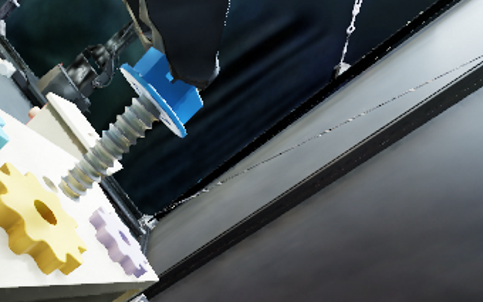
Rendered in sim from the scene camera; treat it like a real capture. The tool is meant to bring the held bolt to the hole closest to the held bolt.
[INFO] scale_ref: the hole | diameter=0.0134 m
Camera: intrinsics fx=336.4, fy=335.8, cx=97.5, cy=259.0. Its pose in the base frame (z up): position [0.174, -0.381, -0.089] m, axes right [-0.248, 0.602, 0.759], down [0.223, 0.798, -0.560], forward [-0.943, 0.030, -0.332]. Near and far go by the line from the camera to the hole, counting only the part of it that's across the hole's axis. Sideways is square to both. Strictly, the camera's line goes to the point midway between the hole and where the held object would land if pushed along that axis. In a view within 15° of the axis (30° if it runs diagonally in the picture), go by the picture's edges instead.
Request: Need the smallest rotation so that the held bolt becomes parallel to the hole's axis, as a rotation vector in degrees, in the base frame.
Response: [-6, 1, 0]
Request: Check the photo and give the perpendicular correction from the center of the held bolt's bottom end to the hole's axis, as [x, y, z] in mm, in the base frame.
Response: [0.5, -0.1, 0.0]
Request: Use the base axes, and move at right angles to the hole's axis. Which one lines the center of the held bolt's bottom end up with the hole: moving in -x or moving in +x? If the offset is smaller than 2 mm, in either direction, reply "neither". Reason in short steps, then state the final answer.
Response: Move down in the image ≈ -0.2 mm, along [-0.18, 0.98, 0.00]
Move away from the camera ≈ -0.4 mm, along [-0.98, -0.18, 0.00]
x: -0.2 × -0.18 + -0.4 × -0.98 = 0.4 mm
=> neither
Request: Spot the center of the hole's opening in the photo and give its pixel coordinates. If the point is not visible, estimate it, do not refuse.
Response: (45, 212)
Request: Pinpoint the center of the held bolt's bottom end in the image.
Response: (67, 194)
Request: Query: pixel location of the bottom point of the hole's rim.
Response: (56, 224)
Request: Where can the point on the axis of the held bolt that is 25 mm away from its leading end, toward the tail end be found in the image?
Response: (110, 148)
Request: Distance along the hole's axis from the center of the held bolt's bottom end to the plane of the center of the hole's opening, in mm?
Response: 12.5 mm
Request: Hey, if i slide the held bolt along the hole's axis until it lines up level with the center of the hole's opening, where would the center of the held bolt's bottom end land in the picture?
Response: (46, 212)
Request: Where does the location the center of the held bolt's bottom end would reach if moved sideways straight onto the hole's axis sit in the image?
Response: (67, 193)
